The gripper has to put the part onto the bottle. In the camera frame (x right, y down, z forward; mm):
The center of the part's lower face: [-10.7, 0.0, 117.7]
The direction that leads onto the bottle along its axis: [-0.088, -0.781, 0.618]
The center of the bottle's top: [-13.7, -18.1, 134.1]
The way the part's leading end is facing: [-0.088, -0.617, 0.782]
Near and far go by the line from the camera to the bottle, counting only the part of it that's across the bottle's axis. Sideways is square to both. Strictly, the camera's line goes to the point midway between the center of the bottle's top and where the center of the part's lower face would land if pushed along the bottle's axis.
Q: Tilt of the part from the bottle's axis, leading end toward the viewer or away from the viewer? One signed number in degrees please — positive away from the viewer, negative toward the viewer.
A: 13
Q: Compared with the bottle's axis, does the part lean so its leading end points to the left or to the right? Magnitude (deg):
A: right, 1 degree
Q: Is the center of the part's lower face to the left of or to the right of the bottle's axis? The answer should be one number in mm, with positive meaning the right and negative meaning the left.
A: 0.8
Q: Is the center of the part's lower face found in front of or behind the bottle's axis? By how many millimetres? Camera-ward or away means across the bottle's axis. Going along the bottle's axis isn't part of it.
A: in front, 1.7 mm
